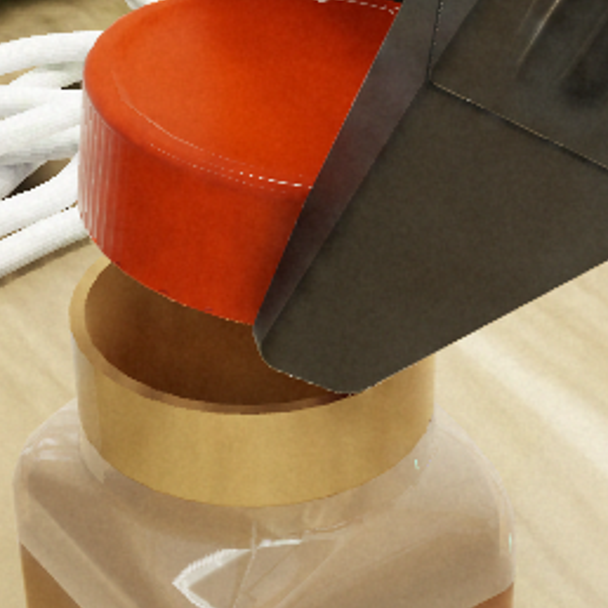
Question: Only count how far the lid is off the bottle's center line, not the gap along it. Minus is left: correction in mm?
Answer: -5.7 mm
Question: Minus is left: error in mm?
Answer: 5.7 mm
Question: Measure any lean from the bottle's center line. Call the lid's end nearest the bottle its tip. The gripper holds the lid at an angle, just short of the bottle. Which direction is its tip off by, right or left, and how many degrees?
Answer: Left, 7 degrees
